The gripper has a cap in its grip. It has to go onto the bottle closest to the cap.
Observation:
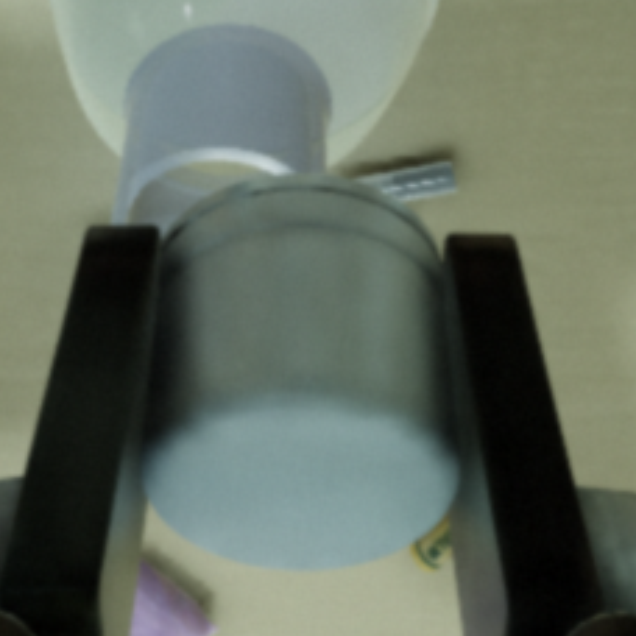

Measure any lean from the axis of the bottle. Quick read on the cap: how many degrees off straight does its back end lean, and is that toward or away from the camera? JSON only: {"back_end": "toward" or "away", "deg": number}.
{"back_end": "away", "deg": 6}
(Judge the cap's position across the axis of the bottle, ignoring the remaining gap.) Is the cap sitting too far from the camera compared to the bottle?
Yes
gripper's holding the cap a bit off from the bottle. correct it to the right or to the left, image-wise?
to the left
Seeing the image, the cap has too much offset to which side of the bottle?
The right
